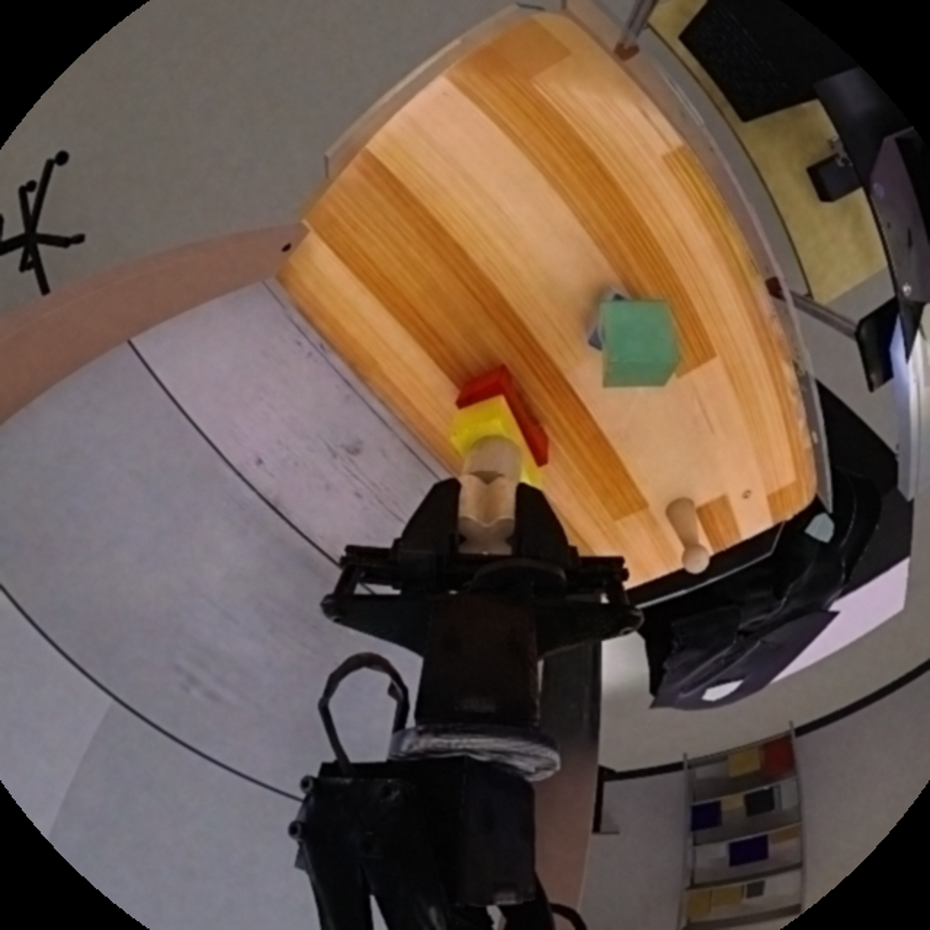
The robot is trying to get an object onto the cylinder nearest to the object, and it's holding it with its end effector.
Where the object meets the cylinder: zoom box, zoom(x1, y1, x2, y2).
zoom(420, 430, 570, 580)
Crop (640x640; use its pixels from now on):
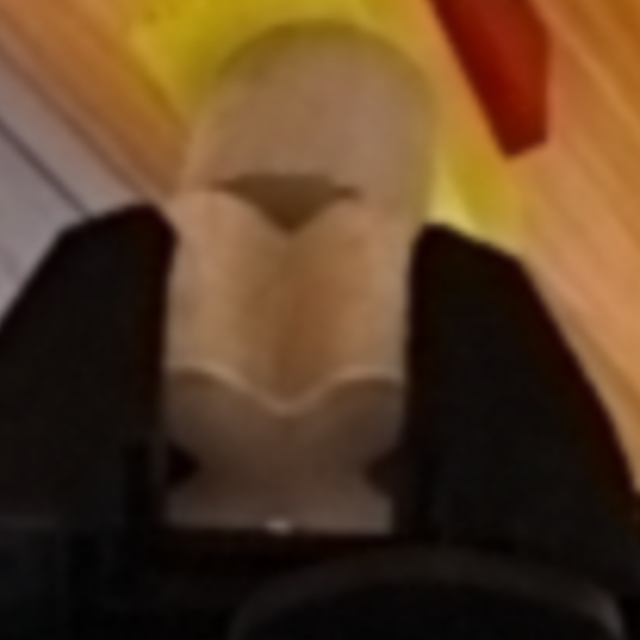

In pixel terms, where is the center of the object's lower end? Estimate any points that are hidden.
(287, 291)

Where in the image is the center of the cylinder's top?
(289, 277)

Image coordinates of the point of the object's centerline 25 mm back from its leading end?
(280, 470)

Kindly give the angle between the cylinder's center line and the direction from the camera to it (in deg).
41 degrees

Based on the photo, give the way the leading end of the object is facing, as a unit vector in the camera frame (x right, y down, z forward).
[0.07, -0.60, 0.80]

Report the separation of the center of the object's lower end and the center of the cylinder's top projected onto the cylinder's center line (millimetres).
4.1 mm

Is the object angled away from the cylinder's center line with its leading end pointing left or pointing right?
Left

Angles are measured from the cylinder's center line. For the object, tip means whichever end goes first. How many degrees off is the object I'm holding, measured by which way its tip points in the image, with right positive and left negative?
-7°

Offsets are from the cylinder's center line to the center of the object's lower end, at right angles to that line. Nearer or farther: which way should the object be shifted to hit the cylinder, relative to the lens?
Farther

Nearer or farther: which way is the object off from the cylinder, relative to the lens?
Nearer
